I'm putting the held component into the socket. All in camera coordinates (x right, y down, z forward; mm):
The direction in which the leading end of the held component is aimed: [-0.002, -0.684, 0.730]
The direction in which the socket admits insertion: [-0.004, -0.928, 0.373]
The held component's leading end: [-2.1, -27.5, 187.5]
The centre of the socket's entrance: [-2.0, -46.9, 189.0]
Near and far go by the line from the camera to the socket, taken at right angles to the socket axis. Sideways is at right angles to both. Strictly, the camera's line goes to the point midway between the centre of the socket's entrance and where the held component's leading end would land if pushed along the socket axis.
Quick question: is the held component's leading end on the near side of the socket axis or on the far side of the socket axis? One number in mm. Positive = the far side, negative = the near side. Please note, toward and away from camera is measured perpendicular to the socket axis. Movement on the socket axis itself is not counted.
5.9
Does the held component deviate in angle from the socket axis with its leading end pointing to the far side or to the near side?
far side
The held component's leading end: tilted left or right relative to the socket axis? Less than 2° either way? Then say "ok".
ok
